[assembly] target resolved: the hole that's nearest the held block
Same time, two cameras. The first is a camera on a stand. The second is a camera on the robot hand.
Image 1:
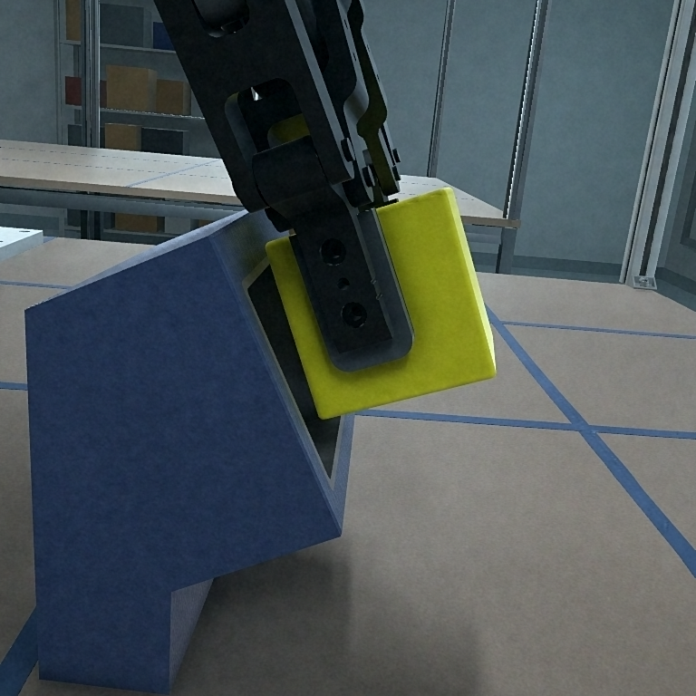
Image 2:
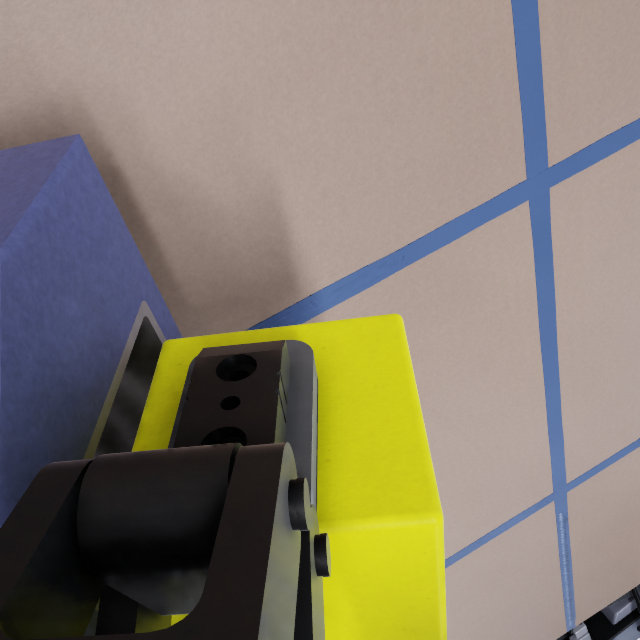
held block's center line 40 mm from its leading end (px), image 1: x=441, y=282
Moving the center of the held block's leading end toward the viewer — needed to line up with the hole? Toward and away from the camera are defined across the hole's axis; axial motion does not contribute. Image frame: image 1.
yes
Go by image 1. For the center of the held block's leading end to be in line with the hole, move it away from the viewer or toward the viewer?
toward
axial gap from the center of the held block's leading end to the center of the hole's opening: 6.1 mm
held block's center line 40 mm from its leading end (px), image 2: x=376, y=493
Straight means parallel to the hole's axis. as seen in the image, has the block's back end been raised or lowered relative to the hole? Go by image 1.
it's been lowered.
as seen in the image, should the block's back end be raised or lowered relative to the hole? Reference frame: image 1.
it should be raised.
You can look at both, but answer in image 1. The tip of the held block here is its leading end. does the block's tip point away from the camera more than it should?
yes
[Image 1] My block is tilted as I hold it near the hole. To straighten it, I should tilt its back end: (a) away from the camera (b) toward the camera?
a
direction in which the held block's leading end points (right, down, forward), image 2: [-0.99, 0.12, 0.06]
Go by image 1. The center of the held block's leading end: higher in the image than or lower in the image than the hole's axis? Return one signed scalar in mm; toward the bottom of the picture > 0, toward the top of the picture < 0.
-10.0
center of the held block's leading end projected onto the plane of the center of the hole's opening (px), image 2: x=144, y=516
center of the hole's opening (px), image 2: x=165, y=494
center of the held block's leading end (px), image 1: x=311, y=318
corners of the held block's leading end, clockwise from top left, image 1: x=262, y=243, x=304, y=231, x=349, y=376, x=318, y=422
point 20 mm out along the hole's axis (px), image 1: x=364, y=334
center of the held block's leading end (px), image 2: x=172, y=513
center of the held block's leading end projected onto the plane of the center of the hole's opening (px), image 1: x=292, y=325
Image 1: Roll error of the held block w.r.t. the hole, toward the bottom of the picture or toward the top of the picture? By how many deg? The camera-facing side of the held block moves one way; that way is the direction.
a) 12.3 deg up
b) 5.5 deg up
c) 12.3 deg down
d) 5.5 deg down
b
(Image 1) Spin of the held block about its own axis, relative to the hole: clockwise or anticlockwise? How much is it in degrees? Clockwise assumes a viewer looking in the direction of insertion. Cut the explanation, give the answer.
clockwise, 5.5 deg
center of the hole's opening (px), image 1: x=301, y=357
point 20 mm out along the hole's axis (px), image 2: x=254, y=485
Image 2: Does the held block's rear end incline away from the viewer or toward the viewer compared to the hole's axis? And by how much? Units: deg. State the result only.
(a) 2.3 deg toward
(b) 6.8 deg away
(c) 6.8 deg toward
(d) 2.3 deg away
b
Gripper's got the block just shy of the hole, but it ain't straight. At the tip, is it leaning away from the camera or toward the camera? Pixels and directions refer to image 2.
Toward
